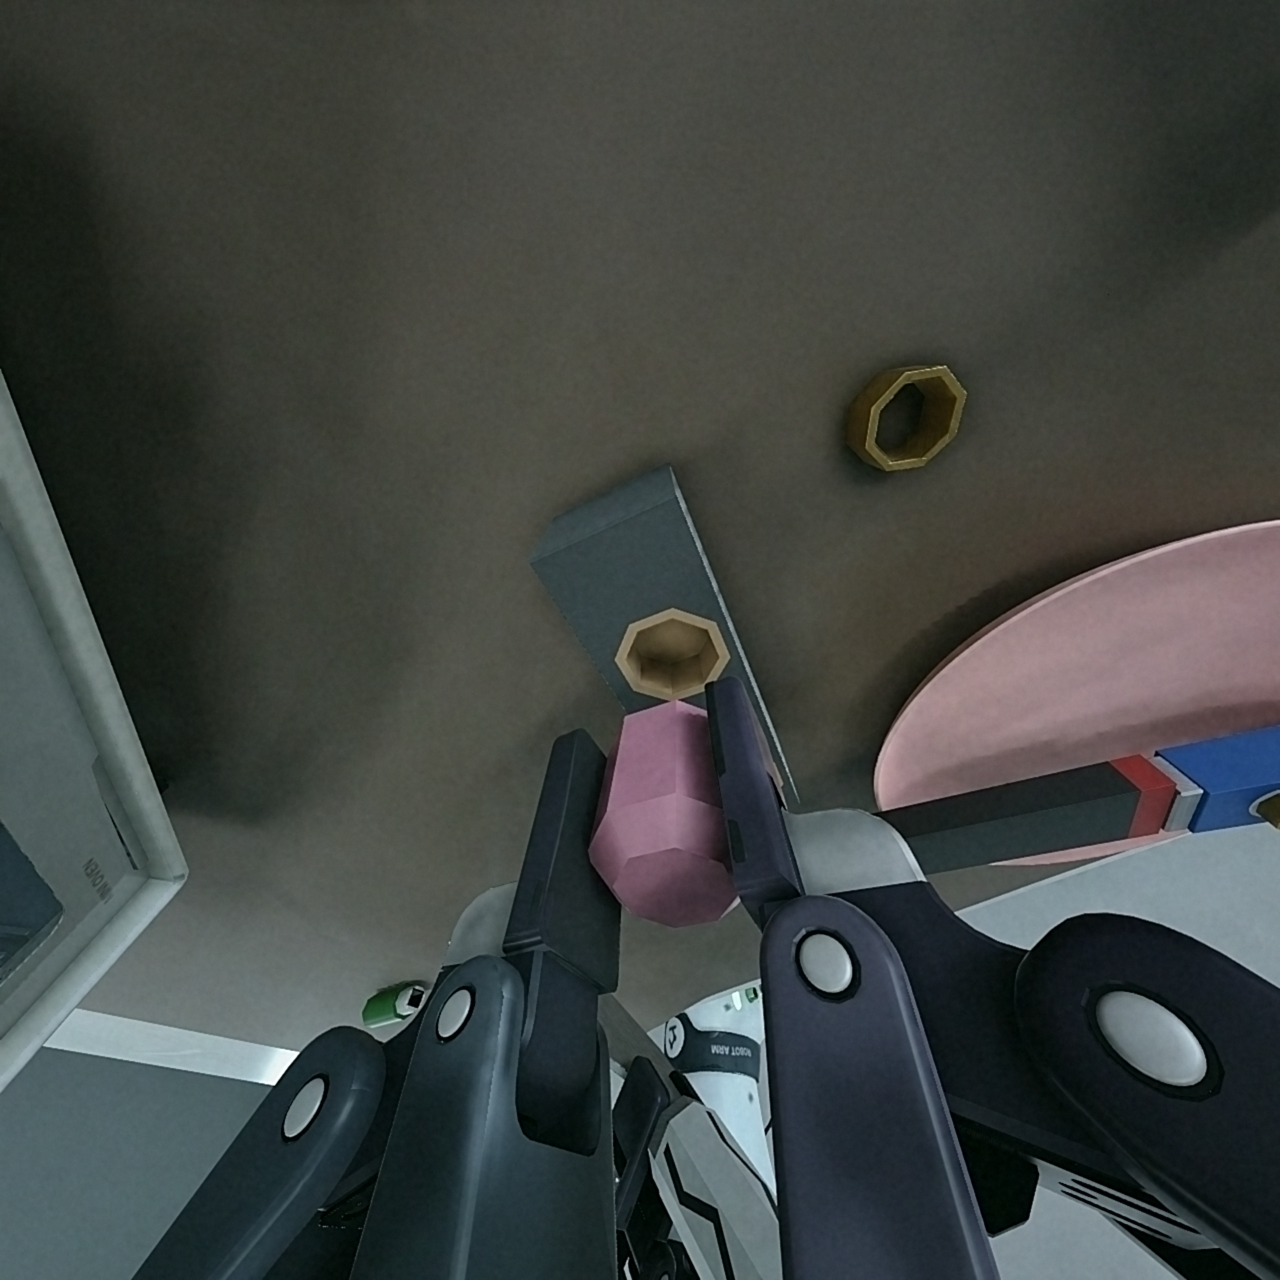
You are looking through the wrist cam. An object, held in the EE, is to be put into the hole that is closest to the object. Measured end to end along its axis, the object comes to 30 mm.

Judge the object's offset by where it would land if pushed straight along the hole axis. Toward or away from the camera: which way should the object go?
Away from the camera
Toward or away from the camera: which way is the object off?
Toward the camera
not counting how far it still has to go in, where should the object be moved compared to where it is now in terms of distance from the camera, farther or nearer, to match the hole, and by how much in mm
farther, 10 mm
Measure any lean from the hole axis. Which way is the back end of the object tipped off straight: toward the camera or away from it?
The back end is tipped toward the camera.
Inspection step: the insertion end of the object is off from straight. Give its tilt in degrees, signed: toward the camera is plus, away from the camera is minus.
-9°
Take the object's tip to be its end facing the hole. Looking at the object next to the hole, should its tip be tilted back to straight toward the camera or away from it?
Its tip should be tilted back toward the camera.
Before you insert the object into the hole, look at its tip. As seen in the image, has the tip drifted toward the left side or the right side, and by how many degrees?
The right side, 3 degrees
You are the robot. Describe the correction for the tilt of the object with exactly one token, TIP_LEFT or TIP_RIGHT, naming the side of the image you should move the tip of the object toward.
TIP_LEFT
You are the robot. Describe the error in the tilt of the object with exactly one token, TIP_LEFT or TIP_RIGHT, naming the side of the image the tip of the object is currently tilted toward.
TIP_RIGHT
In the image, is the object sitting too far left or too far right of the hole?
Left
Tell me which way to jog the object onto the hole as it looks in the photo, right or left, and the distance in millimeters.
Right, 1 millimeter
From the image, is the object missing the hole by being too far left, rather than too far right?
Yes
